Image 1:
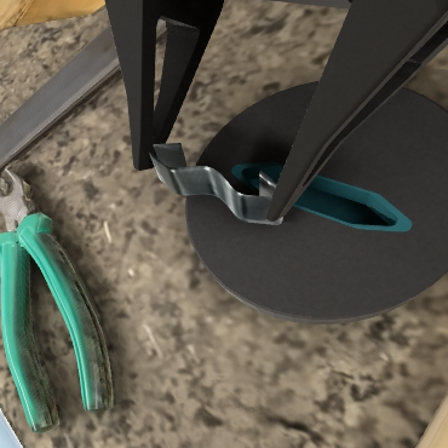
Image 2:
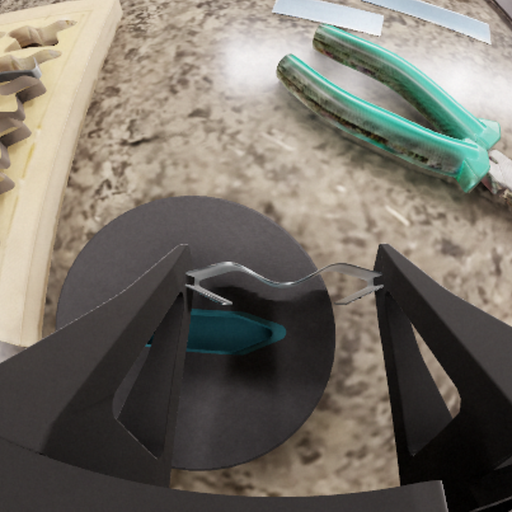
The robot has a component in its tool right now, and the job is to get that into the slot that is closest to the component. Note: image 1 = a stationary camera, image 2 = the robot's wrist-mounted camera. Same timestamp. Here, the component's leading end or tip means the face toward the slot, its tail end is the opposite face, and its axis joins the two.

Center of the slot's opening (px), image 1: [312, 193]
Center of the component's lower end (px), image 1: [215, 195]
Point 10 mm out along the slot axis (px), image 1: [312, 183]
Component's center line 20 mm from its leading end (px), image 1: [211, 172]
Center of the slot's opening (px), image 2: [184, 329]
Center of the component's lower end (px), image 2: [283, 287]
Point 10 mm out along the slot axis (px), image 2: [177, 327]
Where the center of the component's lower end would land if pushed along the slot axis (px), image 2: [283, 289]
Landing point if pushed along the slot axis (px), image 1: [217, 198]

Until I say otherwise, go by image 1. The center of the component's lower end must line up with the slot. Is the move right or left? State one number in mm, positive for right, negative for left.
36.9

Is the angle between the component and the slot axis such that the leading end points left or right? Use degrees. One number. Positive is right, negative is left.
-7

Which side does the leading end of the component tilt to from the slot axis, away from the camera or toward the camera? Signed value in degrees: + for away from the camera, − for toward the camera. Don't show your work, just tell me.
-5

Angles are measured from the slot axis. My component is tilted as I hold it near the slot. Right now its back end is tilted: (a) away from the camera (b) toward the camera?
a

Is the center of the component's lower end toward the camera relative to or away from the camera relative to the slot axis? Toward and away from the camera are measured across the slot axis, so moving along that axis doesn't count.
Away
